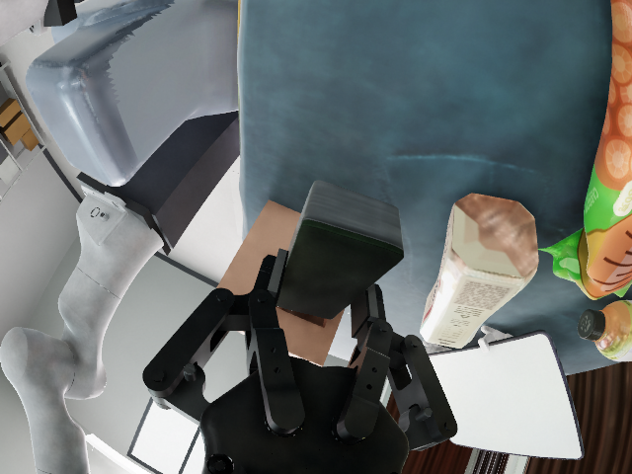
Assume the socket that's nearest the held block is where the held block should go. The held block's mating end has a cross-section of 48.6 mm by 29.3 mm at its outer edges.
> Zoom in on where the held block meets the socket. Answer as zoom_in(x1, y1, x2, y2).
zoom_in(220, 210, 380, 370)
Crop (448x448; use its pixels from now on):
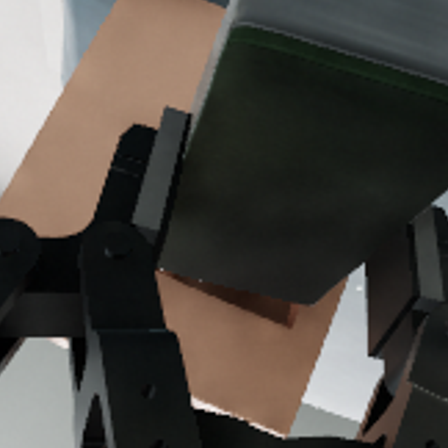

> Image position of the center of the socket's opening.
[231, 248]

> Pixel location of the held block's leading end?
[237, 241]

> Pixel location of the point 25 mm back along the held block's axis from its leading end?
[260, 209]

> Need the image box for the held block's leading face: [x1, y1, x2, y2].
[148, 180, 312, 305]

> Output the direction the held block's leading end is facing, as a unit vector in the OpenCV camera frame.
[-0.26, 0.51, 0.82]

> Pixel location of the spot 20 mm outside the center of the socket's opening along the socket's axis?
[243, 229]

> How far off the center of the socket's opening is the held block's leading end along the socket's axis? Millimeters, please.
Can't tell exactly from this far: probably 4 to 28 mm. A closer look would help.

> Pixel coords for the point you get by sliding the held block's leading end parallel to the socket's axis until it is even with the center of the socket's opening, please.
[233, 248]

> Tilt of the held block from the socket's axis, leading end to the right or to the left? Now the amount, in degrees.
3 deg left

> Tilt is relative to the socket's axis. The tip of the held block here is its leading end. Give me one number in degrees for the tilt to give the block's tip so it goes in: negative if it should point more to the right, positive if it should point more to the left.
-3°

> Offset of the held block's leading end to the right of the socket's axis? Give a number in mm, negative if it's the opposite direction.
0.7

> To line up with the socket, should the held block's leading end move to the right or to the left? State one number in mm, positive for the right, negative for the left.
-0.7

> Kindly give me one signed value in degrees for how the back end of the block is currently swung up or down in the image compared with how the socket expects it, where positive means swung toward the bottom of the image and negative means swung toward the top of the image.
-5°

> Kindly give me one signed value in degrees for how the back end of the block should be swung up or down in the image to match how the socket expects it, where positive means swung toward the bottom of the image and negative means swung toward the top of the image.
+5°

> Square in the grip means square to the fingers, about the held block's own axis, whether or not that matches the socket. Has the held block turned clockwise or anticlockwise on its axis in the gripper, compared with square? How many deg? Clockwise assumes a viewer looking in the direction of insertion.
1 deg clockwise

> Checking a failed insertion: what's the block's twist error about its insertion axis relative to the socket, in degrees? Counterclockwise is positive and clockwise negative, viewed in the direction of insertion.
10°

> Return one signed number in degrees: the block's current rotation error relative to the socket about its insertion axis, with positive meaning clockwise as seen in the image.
-10
